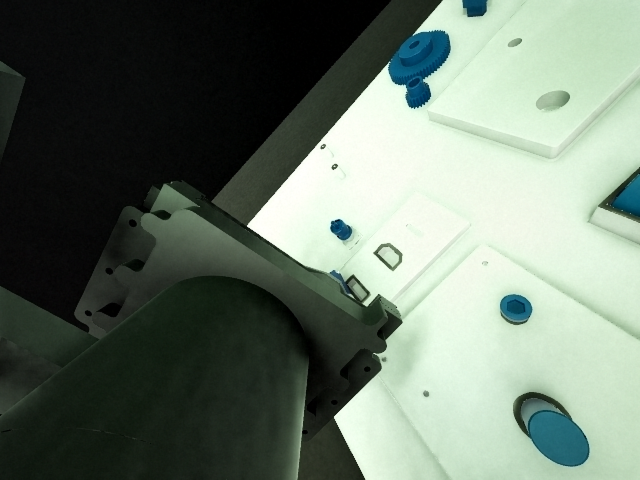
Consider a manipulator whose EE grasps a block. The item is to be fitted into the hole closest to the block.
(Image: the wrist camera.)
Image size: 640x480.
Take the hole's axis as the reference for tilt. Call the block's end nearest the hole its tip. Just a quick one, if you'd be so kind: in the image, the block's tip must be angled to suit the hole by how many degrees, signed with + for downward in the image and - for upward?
+11.9°

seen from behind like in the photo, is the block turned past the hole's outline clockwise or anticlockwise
clockwise

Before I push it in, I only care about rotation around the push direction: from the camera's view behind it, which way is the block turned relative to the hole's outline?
Clockwise

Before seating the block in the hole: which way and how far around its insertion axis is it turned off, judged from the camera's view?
clockwise 15.6°

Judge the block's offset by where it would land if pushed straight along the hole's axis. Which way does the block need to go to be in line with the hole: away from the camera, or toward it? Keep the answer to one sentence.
It needs to go toward the camera.

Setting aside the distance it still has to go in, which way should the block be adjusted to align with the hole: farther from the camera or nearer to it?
Nearer
